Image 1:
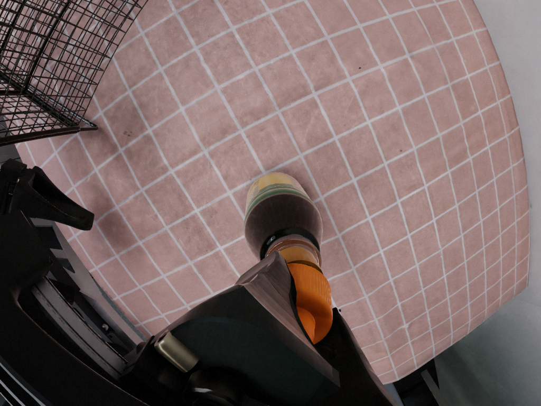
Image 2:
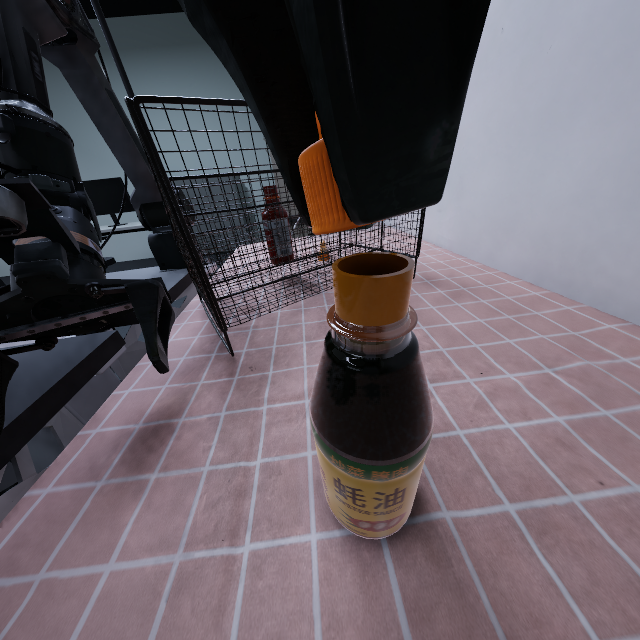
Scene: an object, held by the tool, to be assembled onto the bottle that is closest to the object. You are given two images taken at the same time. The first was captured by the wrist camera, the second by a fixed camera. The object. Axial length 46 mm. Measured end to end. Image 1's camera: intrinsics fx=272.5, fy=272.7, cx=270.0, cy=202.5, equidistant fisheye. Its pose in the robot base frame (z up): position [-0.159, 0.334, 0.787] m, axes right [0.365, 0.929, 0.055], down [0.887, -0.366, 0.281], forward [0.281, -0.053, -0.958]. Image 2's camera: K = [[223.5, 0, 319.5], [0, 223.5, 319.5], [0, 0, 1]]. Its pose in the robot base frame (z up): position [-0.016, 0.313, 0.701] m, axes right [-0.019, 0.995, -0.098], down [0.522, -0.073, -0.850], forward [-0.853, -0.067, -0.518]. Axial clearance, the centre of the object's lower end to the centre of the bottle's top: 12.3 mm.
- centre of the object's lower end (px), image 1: (294, 294)
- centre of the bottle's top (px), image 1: (298, 283)
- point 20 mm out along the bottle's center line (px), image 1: (304, 309)
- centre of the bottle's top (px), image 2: (371, 263)
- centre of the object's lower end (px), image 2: (363, 220)
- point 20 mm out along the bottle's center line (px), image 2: (373, 190)
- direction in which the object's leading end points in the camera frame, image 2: [0.25, 0.87, 0.43]
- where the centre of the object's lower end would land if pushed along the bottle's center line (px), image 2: (363, 260)
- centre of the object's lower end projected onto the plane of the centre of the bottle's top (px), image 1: (291, 279)
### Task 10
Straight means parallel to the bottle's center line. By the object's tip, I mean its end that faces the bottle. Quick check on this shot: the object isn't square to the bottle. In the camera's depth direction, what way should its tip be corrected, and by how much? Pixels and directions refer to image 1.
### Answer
Toward the camera, 3.5°
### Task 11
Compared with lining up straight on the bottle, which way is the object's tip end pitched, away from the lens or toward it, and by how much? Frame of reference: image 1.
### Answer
Away from the lens, 3.5°
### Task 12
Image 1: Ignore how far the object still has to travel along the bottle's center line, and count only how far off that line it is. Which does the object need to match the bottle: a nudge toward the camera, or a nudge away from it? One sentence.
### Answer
It needs a nudge away from the camera.
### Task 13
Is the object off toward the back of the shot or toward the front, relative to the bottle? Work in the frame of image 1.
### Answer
Toward the front
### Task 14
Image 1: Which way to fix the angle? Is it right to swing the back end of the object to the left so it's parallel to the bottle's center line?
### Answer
no
